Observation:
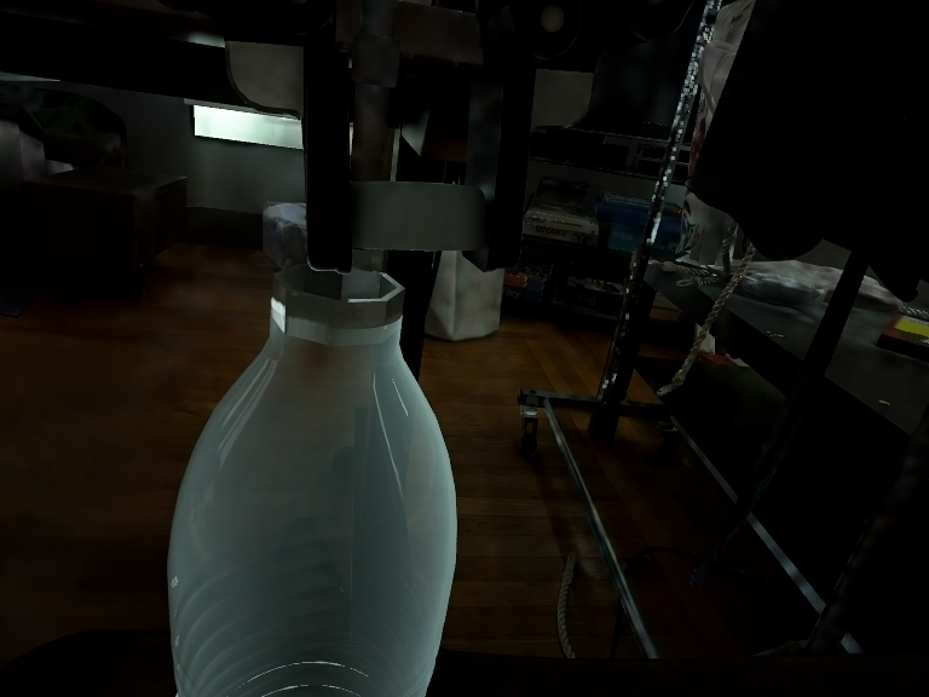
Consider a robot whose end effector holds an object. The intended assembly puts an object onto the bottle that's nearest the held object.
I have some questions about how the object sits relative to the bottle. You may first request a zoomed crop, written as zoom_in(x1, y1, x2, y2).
zoom_in(190, 110, 630, 550)
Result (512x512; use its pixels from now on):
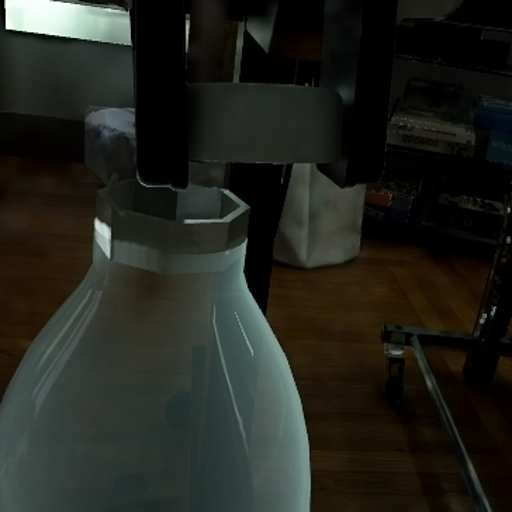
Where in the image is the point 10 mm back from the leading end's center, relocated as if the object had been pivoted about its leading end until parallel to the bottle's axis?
(263, 101)
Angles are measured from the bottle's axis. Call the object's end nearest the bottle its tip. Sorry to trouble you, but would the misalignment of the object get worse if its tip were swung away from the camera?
No
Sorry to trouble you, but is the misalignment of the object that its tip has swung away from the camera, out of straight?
No
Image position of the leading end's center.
(256, 159)
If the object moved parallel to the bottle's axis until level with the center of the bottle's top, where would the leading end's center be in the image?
(252, 193)
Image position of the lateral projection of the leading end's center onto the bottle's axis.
(177, 162)
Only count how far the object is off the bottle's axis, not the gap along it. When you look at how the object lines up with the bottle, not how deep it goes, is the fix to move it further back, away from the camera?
No
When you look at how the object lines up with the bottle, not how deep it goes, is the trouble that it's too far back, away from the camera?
Yes
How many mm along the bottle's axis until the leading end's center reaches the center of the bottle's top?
6.1 mm
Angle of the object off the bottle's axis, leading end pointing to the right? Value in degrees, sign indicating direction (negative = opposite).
5
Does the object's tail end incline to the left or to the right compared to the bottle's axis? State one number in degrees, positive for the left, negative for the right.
5
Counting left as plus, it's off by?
-13.0 mm
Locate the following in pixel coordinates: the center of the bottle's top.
(174, 198)
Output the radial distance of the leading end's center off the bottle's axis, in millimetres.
15.3 mm
